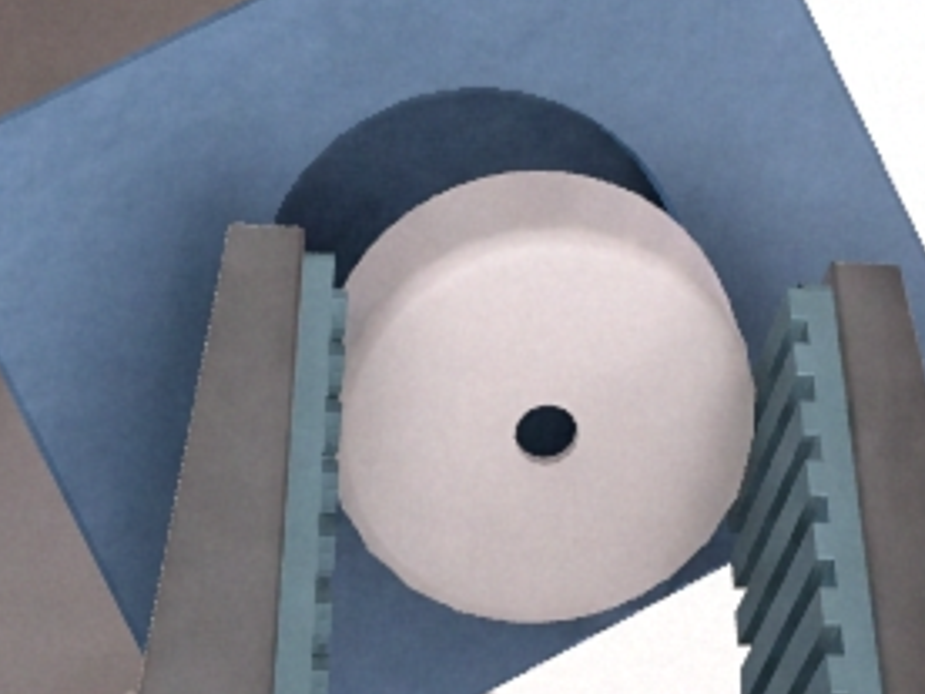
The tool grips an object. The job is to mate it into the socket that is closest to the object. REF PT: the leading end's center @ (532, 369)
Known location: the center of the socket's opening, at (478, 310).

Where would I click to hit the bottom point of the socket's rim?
(477, 534)
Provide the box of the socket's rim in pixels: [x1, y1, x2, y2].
[252, 87, 698, 534]
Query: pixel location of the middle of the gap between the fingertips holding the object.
(550, 379)
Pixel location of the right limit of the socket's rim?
(698, 306)
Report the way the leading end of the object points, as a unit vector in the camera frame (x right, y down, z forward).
[-0.14, -0.23, 0.96]
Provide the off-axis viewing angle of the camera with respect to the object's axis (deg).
23.1°
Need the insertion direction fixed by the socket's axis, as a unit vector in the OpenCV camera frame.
[-0.13, 0.02, 0.99]
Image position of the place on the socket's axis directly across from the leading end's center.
(485, 328)
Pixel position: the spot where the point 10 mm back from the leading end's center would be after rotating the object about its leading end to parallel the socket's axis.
(542, 390)
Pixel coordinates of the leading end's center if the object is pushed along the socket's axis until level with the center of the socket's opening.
(521, 348)
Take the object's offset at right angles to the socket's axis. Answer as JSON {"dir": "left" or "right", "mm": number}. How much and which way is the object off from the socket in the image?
{"dir": "right", "mm": 3}
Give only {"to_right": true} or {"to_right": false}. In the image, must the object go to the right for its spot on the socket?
{"to_right": false}
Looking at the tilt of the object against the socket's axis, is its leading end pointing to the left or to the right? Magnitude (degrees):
Left, 1.0°
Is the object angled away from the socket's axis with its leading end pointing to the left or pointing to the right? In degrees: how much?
Left, 1.0°
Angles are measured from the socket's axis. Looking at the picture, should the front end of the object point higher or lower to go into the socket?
lower
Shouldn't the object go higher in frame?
Yes
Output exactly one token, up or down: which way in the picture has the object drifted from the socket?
down
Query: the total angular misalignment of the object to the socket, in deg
14.4°
